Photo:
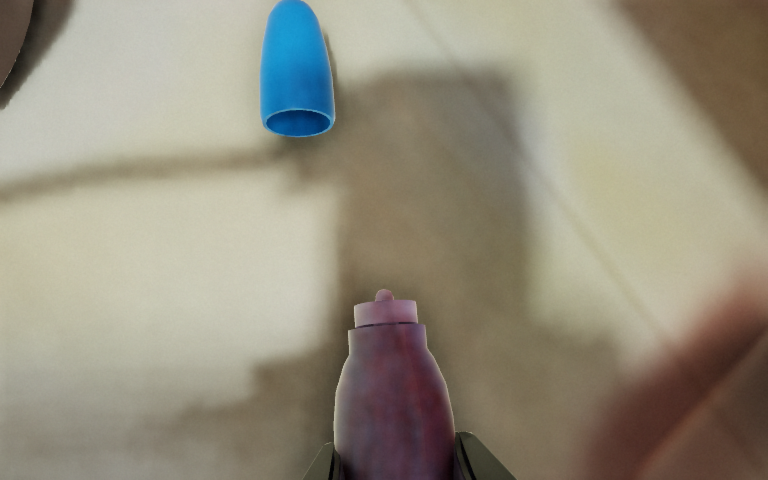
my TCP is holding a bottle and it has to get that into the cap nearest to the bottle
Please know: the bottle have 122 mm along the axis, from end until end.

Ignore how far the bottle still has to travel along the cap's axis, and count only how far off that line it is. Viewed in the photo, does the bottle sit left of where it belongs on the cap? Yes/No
No
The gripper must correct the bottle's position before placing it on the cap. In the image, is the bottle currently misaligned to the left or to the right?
To the right
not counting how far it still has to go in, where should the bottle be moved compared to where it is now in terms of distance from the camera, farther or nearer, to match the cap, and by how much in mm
farther, 3.0 mm
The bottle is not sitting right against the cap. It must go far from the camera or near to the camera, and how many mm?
Far from the camera, by 3.0 mm.
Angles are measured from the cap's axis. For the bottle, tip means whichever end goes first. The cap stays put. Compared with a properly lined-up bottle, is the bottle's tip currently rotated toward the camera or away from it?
The tip is rotated 6° away from the camera.
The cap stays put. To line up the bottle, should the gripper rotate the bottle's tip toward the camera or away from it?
Rotate the tip 6° toward the camera.
